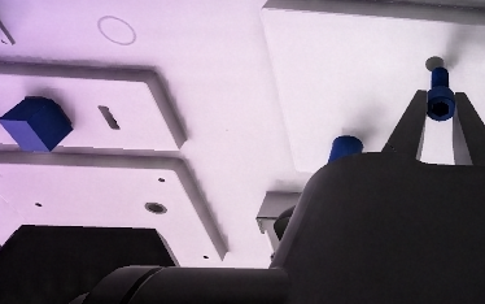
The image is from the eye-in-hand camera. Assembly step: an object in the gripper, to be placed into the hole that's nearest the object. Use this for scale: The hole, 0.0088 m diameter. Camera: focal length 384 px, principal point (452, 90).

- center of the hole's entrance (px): (435, 64)
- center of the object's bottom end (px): (440, 73)
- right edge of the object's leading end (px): (448, 73)
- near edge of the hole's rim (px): (435, 56)
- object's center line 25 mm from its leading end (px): (440, 104)
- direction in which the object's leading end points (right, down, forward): [-0.03, -0.54, 0.84]
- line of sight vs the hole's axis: 35 deg
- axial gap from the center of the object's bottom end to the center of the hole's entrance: 4.1 mm
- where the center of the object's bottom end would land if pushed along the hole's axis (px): (439, 68)
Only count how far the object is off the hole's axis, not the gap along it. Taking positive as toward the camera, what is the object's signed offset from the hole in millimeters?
-2.4 mm
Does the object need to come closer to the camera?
Yes.
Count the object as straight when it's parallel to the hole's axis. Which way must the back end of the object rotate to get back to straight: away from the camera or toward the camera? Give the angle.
Away from the camera, 6°
